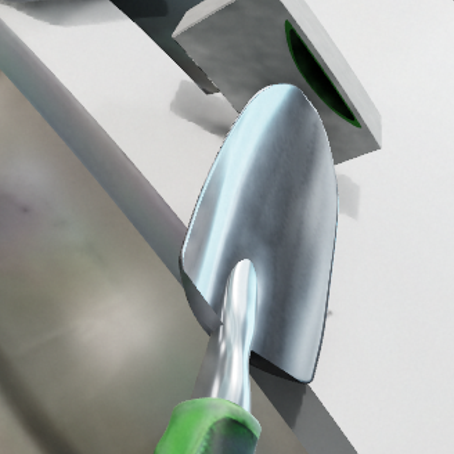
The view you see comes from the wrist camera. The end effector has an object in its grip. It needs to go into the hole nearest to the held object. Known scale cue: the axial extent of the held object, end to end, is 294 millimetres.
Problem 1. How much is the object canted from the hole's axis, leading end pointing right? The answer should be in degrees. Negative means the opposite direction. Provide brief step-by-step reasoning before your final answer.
Leading end at (307, 99)
50 mm back along its center line: (285, 170)
If it were straight, that would be at (297, 160)
The difference has a component of 10.6 px left
At about 2.61 px/mm, that's 10.6 / 2.61 = 4.1 mm
Its rear end leans asin(4.1 / 50) = 5° that way, so its leading end points right
=> +5

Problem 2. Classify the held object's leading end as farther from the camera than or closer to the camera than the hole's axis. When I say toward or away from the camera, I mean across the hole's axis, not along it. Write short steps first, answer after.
Leading end at (307, 99), hole at (317, 79)
Gap along the axis ≈ 11.9 mm
Pushed straight in, it lands at (309, 87)
Its miss has a component of 9.1 px farther from the camera
Scale that way ≈ 1.82 px/mm
Offset = 9.1 / 1.82 = 5.0 mm
=> Farther

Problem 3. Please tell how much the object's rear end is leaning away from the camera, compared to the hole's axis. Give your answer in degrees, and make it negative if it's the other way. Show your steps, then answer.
If it were straight, the object would be seen about 30° from end-on
It's seen about 38° from end-on
Its rear end leans 38 - 30 = 8° farther from the camera, so its leading end points closer to the camera
=> +8

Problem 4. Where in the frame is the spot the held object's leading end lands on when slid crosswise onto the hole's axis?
(315, 91)
